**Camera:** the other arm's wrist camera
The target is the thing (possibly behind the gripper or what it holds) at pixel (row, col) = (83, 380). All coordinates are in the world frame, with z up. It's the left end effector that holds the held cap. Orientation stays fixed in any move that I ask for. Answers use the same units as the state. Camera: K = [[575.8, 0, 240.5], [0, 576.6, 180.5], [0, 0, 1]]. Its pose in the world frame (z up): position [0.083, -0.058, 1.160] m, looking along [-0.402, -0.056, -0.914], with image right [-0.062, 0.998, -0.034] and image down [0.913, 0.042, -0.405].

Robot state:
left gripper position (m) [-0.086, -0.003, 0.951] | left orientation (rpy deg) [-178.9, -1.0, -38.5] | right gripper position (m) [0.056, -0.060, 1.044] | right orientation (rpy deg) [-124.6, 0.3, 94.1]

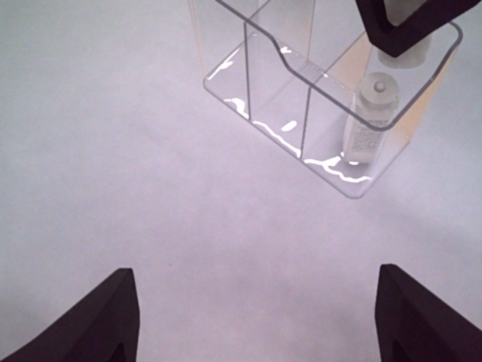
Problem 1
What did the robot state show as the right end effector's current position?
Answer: [0.056, -0.060, 1.044]

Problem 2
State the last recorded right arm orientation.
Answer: [-124.6, 0.3, 94.1]

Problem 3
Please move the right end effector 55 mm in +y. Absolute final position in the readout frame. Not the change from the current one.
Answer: [0.056, -0.005, 1.044]
